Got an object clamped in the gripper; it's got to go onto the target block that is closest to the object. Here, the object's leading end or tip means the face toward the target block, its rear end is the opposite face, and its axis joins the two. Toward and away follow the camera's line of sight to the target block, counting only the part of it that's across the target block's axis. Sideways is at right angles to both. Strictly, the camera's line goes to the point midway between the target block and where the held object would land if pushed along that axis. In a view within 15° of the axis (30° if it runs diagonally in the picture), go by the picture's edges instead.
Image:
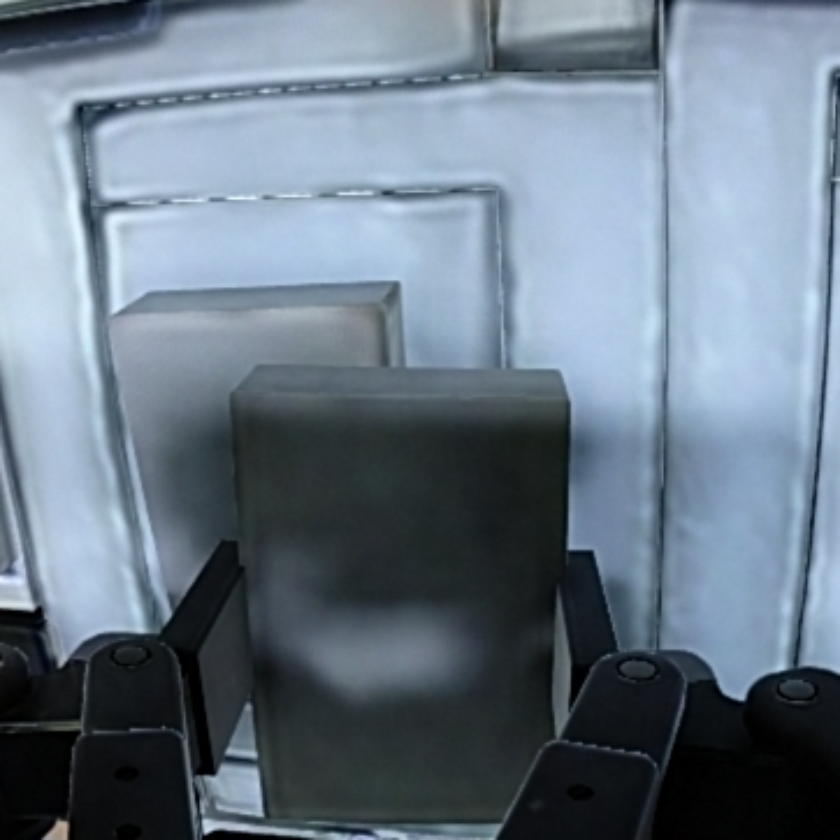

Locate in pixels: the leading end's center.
[410, 586]
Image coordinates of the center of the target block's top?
[265, 521]
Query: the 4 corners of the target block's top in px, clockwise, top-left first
[105, 308], [383, 304], [418, 705], [177, 685]
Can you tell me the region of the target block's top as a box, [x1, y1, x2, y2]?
[105, 304, 418, 705]
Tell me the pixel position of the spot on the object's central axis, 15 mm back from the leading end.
[404, 628]
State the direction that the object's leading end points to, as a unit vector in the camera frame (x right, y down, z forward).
[0.03, -0.15, 0.99]
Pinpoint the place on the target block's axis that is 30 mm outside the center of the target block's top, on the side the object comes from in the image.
[210, 607]
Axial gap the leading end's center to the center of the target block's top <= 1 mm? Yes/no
No
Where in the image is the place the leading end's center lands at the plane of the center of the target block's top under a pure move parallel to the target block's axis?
[421, 552]
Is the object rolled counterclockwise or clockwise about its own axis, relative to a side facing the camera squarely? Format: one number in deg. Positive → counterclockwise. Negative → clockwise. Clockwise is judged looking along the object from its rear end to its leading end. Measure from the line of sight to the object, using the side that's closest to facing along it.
9
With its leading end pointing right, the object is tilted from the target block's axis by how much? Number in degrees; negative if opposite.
-3
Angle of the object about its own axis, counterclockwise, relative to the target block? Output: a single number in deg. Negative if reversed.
-3
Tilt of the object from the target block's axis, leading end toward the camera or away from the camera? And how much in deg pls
Away, 7°
